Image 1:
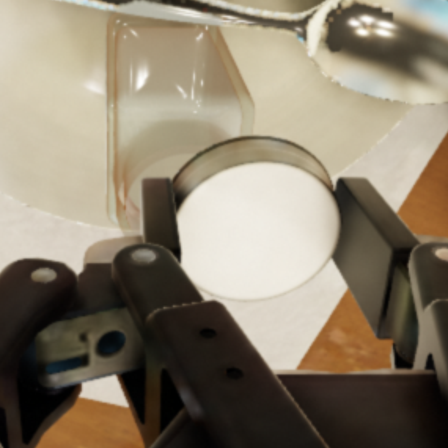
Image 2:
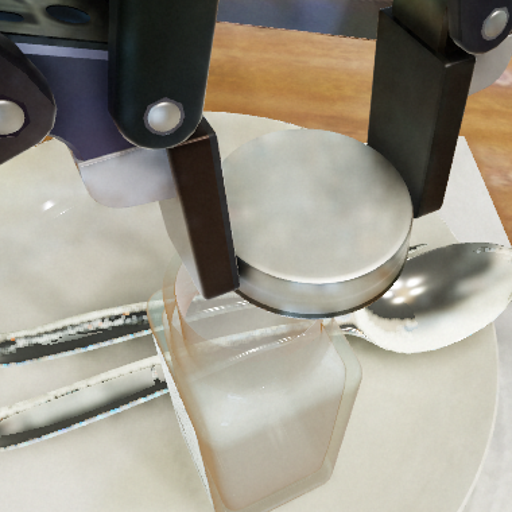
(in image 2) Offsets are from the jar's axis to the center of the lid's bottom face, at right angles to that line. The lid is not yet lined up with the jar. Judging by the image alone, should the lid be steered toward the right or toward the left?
Toward the left

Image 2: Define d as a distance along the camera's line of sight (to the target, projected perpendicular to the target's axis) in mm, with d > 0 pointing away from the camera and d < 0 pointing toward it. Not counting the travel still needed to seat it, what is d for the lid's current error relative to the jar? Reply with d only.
9.4

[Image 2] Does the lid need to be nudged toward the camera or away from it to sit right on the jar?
Toward it

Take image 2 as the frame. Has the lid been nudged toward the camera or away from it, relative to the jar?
Away from it
